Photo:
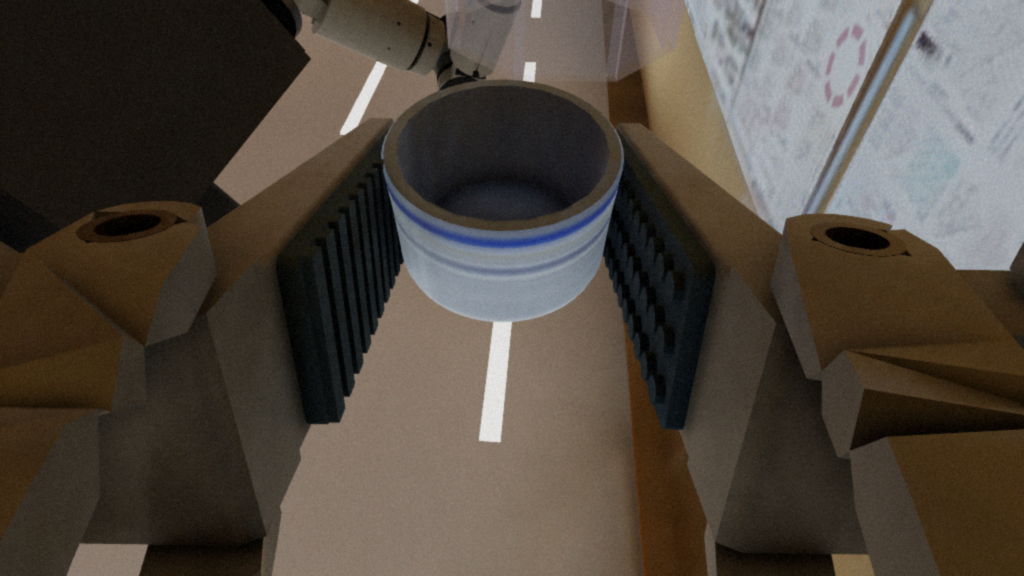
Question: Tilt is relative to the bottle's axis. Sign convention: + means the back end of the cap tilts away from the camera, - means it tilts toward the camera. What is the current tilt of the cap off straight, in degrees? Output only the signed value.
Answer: +5.1
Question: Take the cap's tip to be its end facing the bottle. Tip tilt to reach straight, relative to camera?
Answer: 5.1° away from the camera.
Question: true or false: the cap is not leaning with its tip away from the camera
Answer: true
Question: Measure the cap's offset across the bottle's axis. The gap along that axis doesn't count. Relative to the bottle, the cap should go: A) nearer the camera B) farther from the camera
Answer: B
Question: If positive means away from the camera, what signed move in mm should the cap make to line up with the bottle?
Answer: +2 mm
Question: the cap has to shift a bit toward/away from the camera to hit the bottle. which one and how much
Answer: away, 2 mm
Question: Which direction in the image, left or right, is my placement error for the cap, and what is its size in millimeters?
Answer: Left, 7 mm
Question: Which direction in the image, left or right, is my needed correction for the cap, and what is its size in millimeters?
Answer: Right, 7 mm
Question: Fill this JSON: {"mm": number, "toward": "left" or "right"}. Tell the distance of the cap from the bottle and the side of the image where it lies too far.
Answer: {"mm": 7, "toward": "left"}
